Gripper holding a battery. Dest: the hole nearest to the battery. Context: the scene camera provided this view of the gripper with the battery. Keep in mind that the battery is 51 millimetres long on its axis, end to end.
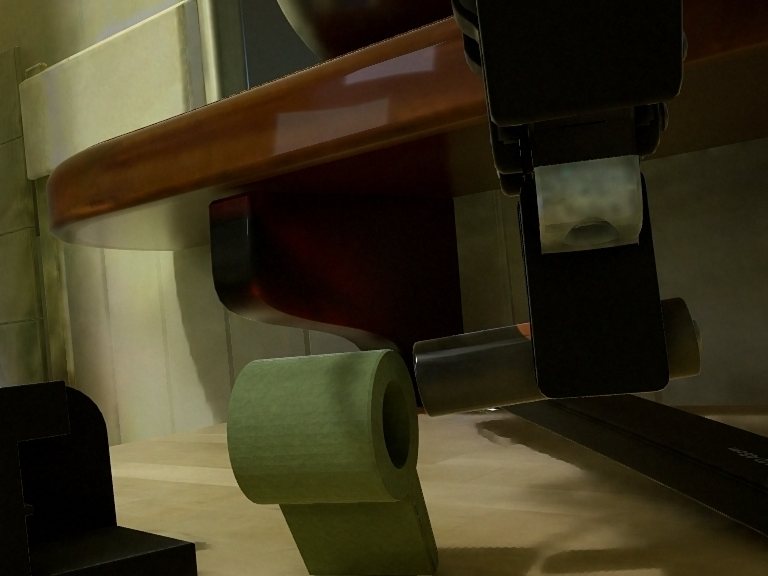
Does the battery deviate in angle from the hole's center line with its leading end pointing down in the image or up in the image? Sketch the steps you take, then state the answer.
Leading end at (418, 380)
50 mm back along its center line: (694, 325)
If it were straight, that would be at (704, 361)
The difference has a component of 38.1 px up in the image
At about 5.85 px/mm, that's 38.1 / 5.85 = 6.5 mm
Its back end leans asin(6.5 / 50) = 7° that way, so its leading end points down in the image
=> down
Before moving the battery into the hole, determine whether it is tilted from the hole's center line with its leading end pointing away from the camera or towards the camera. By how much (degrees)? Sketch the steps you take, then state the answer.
If it were straight, the battery would be seen about 73° from end-on
It's seen about 81° from end-on
Its back end leans 81 - 73 = 8° away from the camera, so its leading end points towards the camera
=> towards, 8°
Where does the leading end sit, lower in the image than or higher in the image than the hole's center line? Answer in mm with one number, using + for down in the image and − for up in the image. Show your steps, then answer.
Leading end at (418, 380), hole at (396, 424)
Gap along the axis ≈ 4.8 mm
Pushed straight in, it lands at (393, 382)
Its miss has a component of 41.7 px up in the image
Scale that way ≈ 5.4 px/mm
Offset = 41.7 / 5.4 = 7.7 mm
=> -7.7
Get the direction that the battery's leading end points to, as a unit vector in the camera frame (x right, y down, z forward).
[-0.96, 0.21, 0.17]
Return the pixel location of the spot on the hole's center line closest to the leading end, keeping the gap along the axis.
(421, 422)
